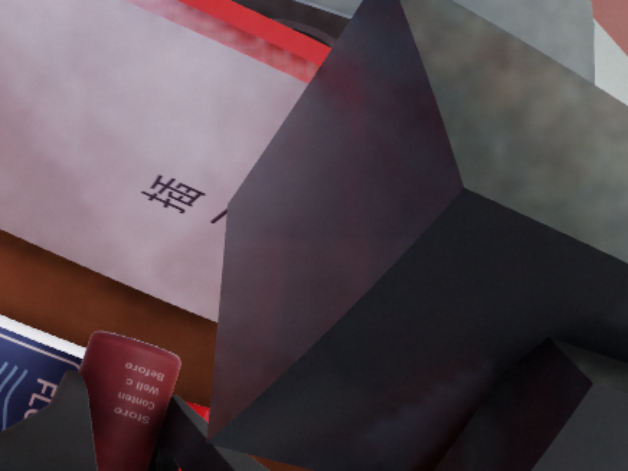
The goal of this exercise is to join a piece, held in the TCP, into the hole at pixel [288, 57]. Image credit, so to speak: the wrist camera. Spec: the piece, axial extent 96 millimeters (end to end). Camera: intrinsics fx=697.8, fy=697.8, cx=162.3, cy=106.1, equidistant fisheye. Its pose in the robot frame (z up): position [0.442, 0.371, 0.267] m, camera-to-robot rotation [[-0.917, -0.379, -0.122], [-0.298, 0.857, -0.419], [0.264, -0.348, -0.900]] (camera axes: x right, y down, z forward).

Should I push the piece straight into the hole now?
No. Shift the piece 15.3 mm right and 18.3 mm to the near side. Then push it straight in.
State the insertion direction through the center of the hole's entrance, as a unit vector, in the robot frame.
[0.00, -1.00, 0.00]
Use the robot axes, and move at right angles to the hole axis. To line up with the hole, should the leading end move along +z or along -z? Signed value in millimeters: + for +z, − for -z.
21.6
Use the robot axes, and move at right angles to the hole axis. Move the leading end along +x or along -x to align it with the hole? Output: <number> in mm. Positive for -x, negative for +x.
10.1
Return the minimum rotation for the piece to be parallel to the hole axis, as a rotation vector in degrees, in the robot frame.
[1, 0, 0]
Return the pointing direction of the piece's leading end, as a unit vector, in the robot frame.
[0.01, -1.00, 0.01]
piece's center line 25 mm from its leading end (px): (105,441)
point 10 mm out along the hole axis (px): (280,91)
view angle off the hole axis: 58°
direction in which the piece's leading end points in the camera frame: [0.30, -0.86, 0.41]
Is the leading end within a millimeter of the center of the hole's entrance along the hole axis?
no
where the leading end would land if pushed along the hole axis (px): (223,75)
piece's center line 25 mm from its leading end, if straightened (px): (105,441)
